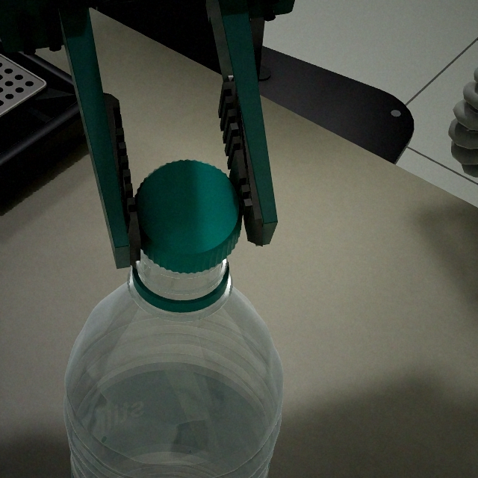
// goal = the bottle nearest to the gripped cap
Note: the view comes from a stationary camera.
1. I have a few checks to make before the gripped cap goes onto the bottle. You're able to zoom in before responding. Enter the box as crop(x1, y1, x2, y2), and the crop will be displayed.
crop(60, 160, 260, 360)
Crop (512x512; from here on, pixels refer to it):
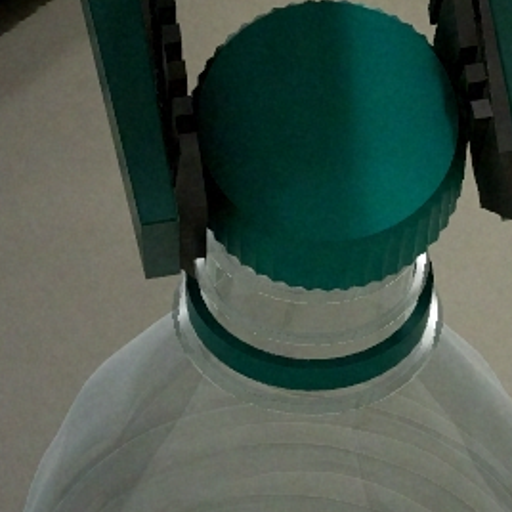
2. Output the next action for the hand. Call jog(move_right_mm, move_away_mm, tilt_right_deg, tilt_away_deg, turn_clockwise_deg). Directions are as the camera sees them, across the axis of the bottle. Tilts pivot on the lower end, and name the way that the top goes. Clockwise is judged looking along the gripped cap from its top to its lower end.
jog(-1.1, 2.6, 0, 21, 0)
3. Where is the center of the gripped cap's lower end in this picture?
(326, 161)
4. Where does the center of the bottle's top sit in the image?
(313, 210)
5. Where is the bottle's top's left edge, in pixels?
(194, 203)
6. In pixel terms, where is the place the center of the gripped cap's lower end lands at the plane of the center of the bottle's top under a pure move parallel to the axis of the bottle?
(322, 226)
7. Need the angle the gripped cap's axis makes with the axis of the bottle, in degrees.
21.2°
